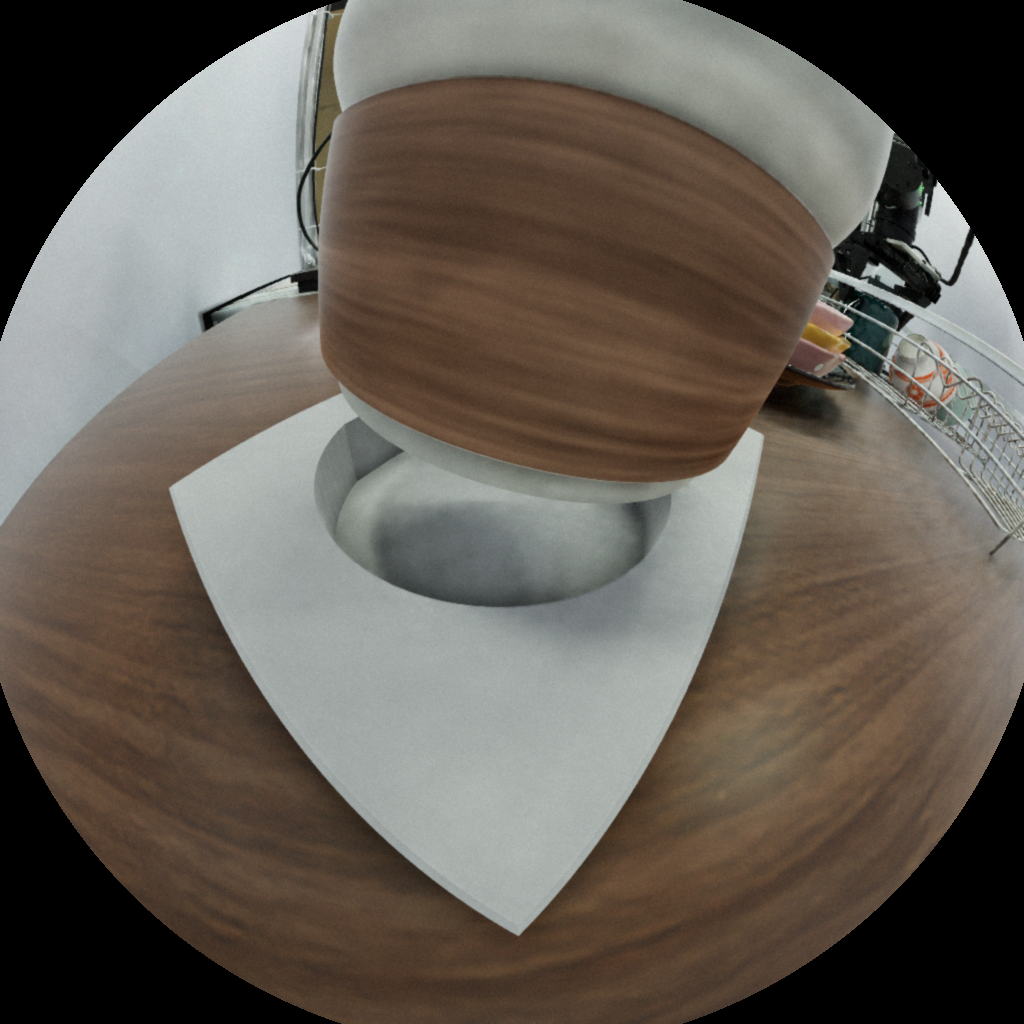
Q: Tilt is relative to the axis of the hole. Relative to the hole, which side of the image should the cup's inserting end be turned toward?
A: Right
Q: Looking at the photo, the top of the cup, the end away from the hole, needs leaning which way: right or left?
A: left
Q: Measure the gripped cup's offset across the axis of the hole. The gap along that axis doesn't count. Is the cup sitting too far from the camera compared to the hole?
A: No
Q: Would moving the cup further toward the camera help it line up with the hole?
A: No
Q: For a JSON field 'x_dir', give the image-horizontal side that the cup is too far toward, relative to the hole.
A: right
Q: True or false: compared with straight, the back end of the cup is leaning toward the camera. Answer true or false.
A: true
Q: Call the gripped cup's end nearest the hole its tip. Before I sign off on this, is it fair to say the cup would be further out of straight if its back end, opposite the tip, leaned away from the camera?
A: No
